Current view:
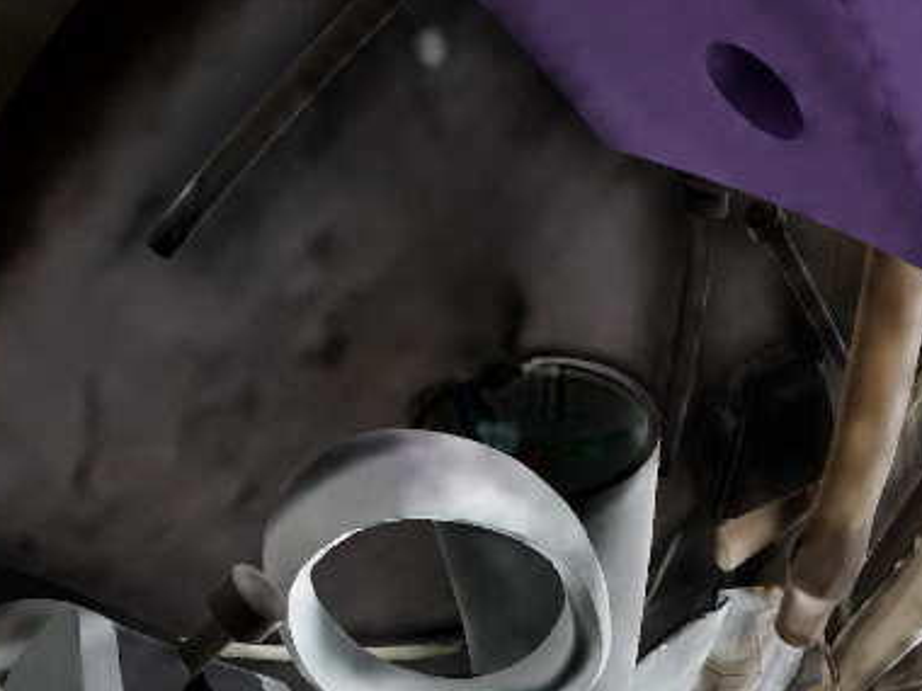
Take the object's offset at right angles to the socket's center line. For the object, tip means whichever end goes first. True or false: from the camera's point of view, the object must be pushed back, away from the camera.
False

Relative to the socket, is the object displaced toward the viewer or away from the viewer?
Away from the viewer

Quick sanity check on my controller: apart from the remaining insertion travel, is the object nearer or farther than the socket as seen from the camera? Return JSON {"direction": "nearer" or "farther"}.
{"direction": "farther"}
